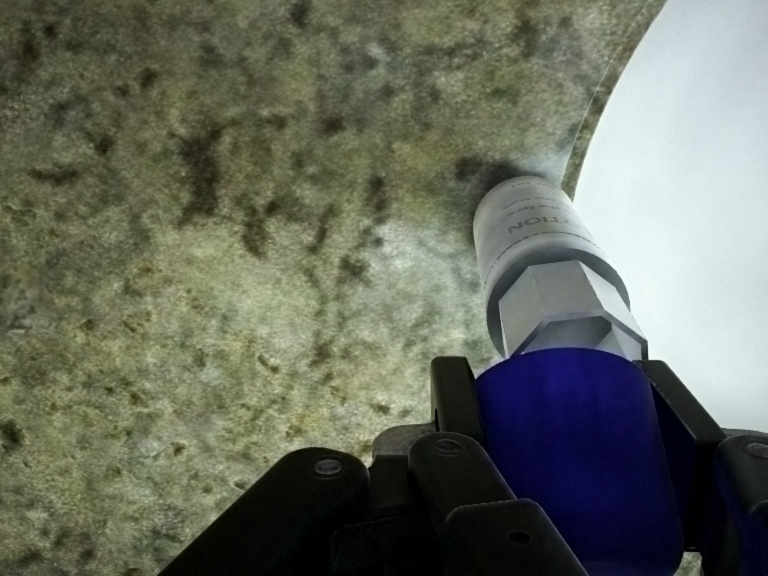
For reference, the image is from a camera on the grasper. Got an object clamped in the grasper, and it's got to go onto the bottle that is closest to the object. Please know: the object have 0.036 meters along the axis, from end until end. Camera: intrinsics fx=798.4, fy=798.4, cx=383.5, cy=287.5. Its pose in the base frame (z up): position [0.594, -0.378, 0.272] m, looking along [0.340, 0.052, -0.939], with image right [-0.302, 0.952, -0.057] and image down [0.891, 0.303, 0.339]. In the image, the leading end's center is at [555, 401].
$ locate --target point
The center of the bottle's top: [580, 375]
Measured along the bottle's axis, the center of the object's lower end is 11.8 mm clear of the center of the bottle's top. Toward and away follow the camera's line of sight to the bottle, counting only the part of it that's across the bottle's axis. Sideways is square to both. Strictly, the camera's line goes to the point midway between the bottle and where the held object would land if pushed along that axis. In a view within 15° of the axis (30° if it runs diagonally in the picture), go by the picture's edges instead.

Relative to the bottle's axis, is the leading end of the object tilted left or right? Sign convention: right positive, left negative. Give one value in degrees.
9
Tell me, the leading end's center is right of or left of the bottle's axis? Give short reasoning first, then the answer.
Leading end at [555, 401], bottle at [580, 375]
Gap along the axis ≈ 11.8 mm
Pushed straight on, it lands at [547, 375]
Its miss has a component of 30.6 px left
Scale that way ≈ 4.83 px/mm
Offset = 30.6 / 4.83 = 6.3 mm
Answer: left
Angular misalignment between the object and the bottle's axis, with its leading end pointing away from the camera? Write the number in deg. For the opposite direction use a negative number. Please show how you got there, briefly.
If it were straight, the object would be seen about 29° from end-on
It's seen about 58° from end-on
Its back end leans 58 - 29 = 29° farther from the camera, so its leading end points closer to the camera
Answer: -29
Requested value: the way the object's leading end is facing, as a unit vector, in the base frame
[-0.46, -0.18, -0.87]
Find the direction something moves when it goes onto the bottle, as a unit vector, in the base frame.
[0.00, 0.00, -1.00]
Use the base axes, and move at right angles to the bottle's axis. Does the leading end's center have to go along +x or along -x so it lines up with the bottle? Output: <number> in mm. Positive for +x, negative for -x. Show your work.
Move right ≈ 6.3 mm, along [-0.63, 0.78, 0.00]
Move farther from the camera ≈ 2.3 mm, along [0.78, 0.63, 0.00]
x: 6.3 × -0.63 + 2.3 × 0.78 = -2.2 mm
Answer: -2.2
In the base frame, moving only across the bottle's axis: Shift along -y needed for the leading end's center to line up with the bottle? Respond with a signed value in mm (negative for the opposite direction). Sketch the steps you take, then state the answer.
Move right ≈ 6.3 mm, along [-0.63, 0.78, 0.00]
Move farther from the camera ≈ 2.3 mm, along [0.78, 0.63, 0.00]
y: 6.3 × 0.78 + 2.3 × 0.63 = 6.4 mm
Answer: -6.4
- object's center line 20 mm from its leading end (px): [569, 496]
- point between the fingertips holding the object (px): [542, 400]
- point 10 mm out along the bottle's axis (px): [588, 397]
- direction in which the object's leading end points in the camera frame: [0.02, -0.76, 0.65]
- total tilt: 30°
